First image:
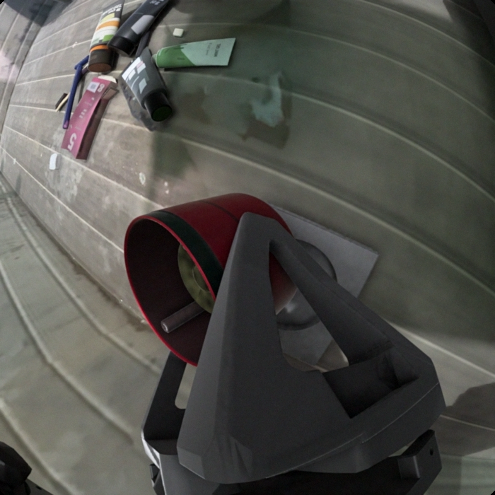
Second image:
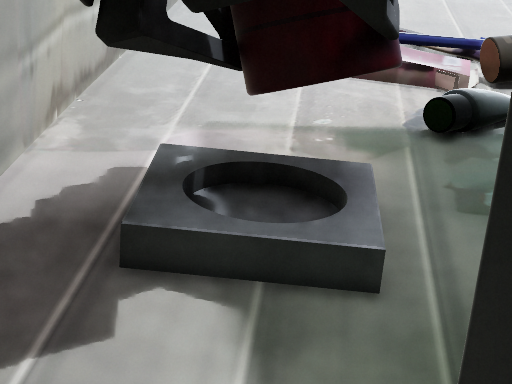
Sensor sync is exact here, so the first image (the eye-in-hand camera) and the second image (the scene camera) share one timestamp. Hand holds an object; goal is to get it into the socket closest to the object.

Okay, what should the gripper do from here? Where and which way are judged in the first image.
Swing the object's rear end 19 degrees to the right and 10 degrees toward the top of the picture, pivoting on its leading end. Move the object 17 mm to the right and 29 mm toward the bottom of the picture. Then push it straight in.
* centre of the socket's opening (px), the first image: (288, 287)
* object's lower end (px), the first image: (244, 256)
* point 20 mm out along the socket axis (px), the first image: (282, 297)
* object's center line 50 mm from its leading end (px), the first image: (164, 298)
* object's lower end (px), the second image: (324, 81)
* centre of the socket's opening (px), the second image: (265, 189)
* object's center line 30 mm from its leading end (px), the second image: (311, 9)
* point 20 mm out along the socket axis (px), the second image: (269, 143)
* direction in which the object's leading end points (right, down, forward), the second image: [0.19, 0.98, 0.11]
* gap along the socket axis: 41 mm
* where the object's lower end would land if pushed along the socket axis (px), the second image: (314, 172)
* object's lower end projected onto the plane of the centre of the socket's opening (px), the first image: (264, 244)
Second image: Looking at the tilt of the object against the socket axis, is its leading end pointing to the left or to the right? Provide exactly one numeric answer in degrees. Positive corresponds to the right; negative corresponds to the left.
+17
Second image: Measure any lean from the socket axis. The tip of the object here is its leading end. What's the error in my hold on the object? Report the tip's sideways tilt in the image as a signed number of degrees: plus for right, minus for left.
17°
